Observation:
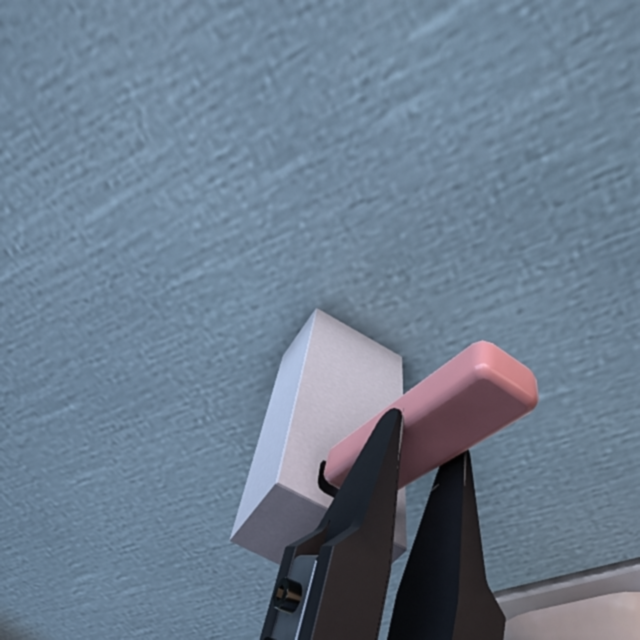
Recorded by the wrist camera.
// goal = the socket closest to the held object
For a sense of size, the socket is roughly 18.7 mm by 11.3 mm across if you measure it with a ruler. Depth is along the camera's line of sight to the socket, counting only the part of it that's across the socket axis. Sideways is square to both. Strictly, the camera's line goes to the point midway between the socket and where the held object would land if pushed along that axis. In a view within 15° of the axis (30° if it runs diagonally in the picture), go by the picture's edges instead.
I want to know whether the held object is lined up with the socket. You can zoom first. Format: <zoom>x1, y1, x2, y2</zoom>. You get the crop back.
<zoom>180, 220, 500, 540</zoom>
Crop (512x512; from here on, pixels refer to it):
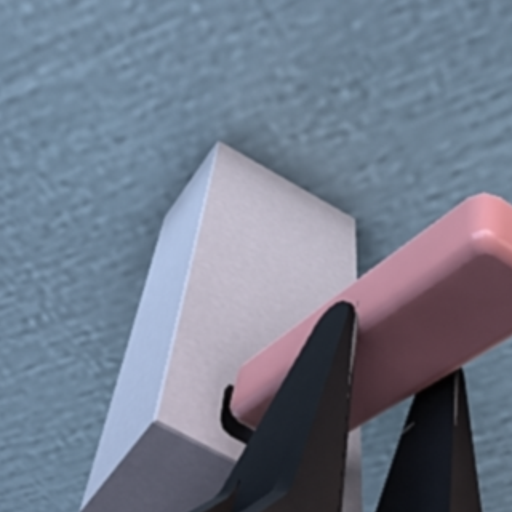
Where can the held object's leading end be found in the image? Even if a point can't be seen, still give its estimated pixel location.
(267, 415)
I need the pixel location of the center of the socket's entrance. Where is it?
(271, 429)
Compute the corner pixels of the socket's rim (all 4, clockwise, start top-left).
(225, 379), (319, 429), (318, 481), (218, 430)
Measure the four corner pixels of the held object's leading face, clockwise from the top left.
(233, 370), (308, 413), (301, 461), (223, 417)
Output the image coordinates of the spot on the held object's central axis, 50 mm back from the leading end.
(491, 267)
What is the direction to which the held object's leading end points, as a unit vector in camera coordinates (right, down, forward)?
[-0.55, 0.55, 0.63]
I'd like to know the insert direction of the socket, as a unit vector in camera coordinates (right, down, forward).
[-0.51, 0.72, 0.48]
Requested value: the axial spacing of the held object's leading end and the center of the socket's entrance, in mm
1.6 mm
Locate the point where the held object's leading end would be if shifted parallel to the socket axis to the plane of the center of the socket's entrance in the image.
(262, 421)
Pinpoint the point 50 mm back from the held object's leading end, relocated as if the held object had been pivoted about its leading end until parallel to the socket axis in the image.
(460, 201)
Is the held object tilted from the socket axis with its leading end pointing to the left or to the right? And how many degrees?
left, 10 deg
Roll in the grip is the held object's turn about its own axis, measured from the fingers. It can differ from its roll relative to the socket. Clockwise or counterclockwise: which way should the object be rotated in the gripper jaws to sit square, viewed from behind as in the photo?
Counterclockwise
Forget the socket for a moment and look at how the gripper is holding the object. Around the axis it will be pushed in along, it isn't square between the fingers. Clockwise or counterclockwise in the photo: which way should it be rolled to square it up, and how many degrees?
counterclockwise, 5 degrees
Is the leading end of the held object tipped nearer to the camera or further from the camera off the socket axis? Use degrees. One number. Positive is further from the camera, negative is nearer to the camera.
+9
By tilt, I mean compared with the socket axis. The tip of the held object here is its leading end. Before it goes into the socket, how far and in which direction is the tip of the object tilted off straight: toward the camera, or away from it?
9° away from the camera
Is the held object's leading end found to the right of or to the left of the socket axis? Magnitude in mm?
left, 1.9 mm
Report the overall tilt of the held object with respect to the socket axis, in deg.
13 deg
